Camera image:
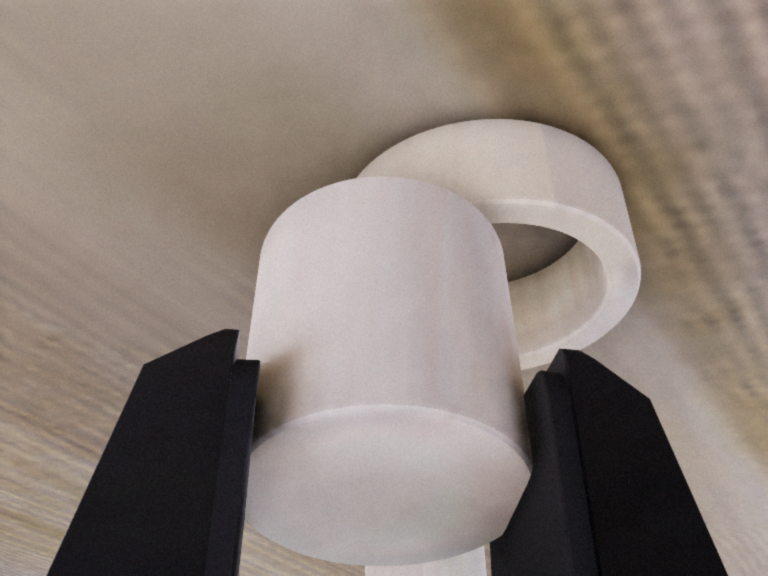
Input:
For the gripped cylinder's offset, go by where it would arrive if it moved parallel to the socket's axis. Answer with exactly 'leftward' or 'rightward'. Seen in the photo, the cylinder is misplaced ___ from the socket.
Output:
leftward
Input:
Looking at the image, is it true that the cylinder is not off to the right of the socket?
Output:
Yes
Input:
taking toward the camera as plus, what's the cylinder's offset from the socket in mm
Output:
+17 mm
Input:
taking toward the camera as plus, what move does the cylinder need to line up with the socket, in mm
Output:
-17 mm
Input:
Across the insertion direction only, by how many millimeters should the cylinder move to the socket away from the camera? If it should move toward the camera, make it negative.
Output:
+17 mm
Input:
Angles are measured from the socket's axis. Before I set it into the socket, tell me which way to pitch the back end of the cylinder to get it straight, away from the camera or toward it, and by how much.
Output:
Away from the camera by 8°
